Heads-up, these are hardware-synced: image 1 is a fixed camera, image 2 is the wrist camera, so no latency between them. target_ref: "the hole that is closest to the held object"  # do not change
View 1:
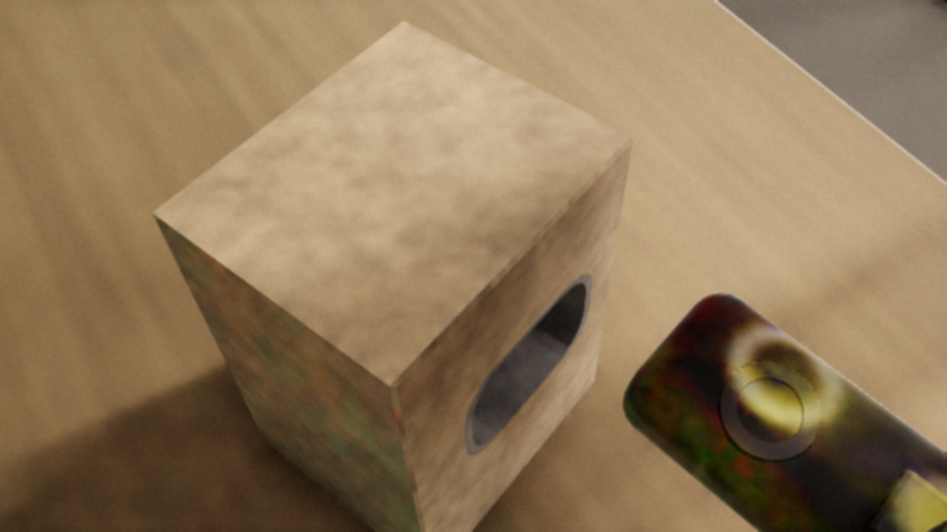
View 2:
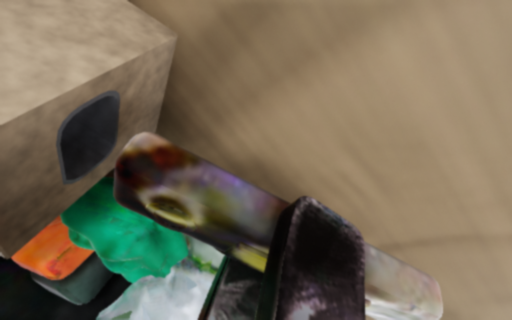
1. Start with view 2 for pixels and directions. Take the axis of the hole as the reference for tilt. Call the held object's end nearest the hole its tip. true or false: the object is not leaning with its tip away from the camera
true

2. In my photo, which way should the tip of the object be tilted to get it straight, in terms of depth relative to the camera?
Away from the camera

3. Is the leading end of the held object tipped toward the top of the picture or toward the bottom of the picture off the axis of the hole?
Down

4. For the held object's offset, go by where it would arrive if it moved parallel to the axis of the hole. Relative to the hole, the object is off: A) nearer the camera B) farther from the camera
A

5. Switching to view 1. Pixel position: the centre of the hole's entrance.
(531, 363)

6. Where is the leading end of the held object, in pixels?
(662, 343)

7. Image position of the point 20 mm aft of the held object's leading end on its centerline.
(770, 428)

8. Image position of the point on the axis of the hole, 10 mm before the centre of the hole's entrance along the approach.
(581, 397)

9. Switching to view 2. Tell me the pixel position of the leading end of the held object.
(122, 163)

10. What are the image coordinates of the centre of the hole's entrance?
(91, 140)

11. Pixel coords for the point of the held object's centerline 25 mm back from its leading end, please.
(207, 204)

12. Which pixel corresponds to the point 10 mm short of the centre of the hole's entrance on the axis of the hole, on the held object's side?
(119, 157)

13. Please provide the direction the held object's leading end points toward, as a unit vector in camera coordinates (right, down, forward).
[-0.86, -0.46, -0.20]

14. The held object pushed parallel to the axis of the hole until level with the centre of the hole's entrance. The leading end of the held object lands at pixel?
(67, 129)

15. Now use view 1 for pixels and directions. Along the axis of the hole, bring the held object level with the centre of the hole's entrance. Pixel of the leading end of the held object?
(574, 290)

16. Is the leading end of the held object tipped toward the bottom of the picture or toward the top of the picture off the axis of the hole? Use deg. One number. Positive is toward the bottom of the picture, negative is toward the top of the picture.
-6.9

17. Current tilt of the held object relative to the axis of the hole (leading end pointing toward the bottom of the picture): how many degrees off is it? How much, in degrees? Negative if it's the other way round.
-6.9
